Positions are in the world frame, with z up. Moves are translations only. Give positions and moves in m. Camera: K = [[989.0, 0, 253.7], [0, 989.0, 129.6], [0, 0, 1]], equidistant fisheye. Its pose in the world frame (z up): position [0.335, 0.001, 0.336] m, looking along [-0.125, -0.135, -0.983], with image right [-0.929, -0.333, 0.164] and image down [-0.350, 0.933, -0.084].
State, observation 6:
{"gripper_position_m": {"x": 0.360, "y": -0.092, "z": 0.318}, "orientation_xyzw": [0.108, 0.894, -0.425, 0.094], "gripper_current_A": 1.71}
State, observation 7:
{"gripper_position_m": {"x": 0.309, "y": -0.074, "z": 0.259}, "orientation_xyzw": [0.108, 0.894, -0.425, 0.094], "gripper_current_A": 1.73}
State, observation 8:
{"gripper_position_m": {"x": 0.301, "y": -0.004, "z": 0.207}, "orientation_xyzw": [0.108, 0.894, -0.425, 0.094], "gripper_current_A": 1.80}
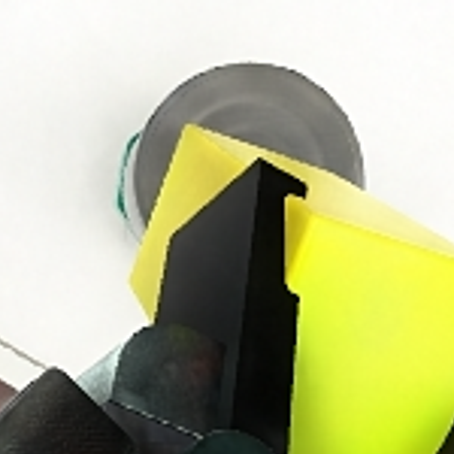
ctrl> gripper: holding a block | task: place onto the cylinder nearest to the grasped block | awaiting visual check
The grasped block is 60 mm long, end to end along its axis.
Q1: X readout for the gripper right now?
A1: 0.301

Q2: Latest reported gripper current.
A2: 1.80 A

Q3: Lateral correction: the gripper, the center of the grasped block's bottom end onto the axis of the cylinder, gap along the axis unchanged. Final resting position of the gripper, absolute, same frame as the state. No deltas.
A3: {"x": 0.300, "y": -0.013, "z": 0.207}
